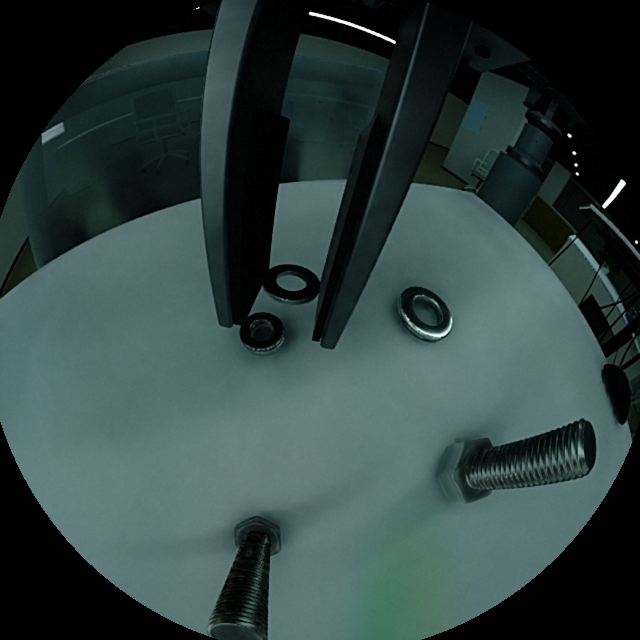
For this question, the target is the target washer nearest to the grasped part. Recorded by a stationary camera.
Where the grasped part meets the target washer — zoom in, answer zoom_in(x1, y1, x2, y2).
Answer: zoom_in(220, 230, 370, 380)
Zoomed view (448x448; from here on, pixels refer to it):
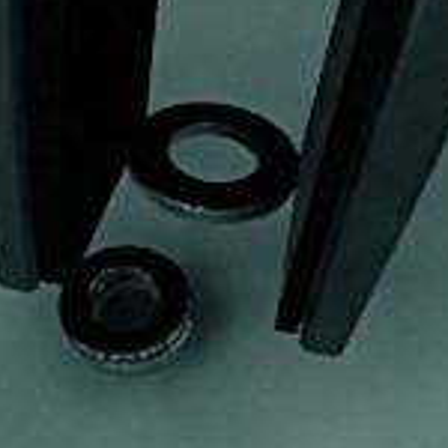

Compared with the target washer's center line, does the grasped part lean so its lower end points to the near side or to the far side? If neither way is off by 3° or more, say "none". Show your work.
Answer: If it were straight, the grasped part would be seen about 42° from end-on
It's seen about 51° from end-on
Its back end leans 51 - 42 = 9° to the far side, so its lower end points to the near side
Answer: near side

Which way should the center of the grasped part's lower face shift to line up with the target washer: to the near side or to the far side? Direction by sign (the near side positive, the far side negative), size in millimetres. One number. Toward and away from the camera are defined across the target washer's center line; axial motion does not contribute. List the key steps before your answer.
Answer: Lower end at (212, 164), target washer at (124, 299)
Gap along the axis ≈ 27.7 mm
Pushed straight on, it lands at (199, 289)
Its miss has a component of 10.4 px to the far side
Scale that way ≈ 5.91 px/mm
Offset = 10.4 / 5.91 = 1.8 mm
Answer: 1.8

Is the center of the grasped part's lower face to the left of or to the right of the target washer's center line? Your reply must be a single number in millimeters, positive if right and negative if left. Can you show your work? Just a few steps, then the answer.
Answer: Lower end at (212, 164), target washer at (124, 299)
Gap along the axis ≈ 27.7 mm
Pushed straight on, it lands at (199, 289)
Its miss has a component of 74.8 px right
Scale that way ≈ 6.83 px/mm
Offset = 74.8 / 6.83 = 11.0 mm
Answer: 11.0
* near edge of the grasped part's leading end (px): (216, 224)
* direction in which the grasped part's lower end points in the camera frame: [-0.20, 0.66, 0.72]
